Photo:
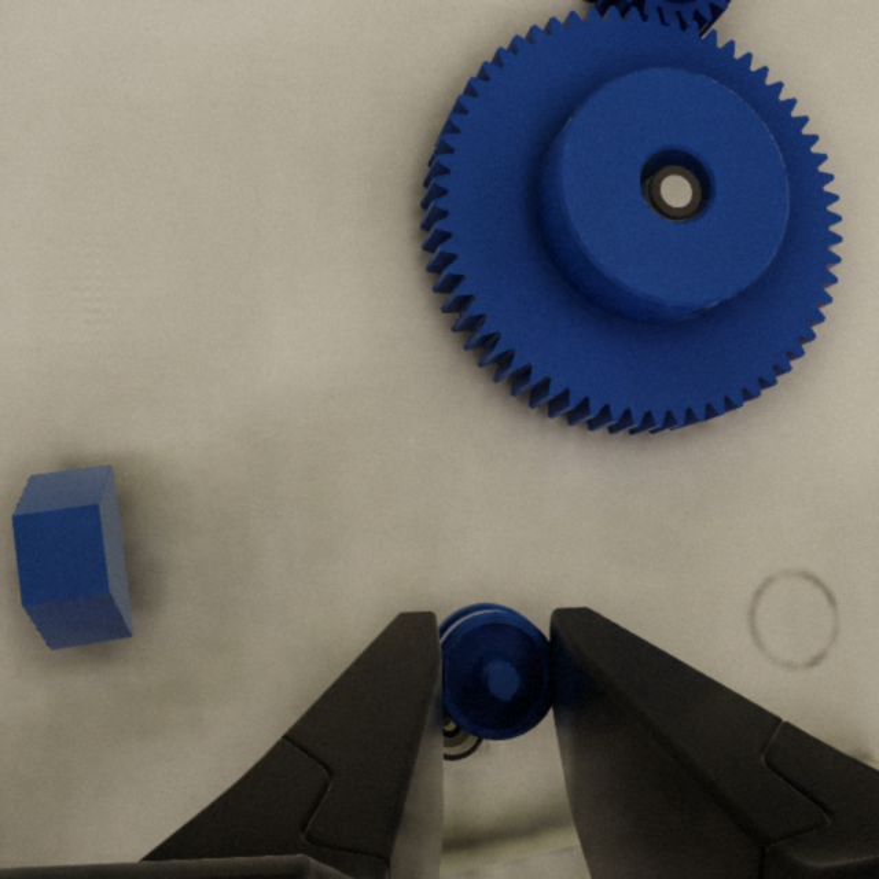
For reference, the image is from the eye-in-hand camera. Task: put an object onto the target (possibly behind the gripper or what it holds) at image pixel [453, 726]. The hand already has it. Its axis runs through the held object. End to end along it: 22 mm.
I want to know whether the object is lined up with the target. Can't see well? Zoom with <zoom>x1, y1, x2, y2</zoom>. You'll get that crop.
<zoom>390, 569, 700, 879</zoom>
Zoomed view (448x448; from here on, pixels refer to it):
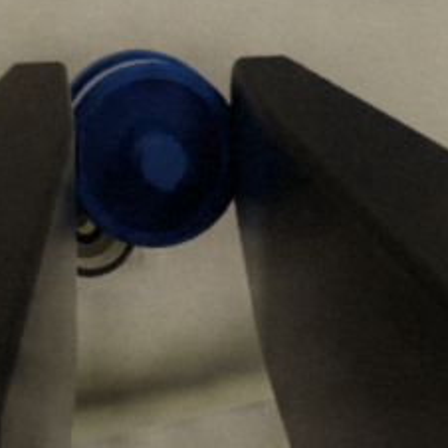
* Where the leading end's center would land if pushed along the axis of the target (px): (129, 134)
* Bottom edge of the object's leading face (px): (138, 227)
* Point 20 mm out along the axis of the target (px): (150, 270)
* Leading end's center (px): (137, 137)

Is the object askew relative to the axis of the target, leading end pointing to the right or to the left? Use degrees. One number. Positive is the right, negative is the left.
9

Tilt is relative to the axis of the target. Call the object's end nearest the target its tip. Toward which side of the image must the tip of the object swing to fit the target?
Left
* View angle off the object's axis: 7°

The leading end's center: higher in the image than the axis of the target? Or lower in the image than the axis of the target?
Higher

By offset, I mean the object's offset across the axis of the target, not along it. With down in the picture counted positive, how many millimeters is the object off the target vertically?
-7.7 mm

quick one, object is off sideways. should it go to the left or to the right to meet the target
to the left

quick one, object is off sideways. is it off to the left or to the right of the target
to the right
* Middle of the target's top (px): (91, 227)

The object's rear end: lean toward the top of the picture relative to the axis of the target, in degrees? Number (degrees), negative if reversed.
1

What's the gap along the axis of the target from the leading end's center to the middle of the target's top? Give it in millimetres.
Hard to tell from nearly end-on: roughly 0 to 12 mm. A look from the side would help.
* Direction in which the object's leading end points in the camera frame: [-0.04, 0.14, 0.99]
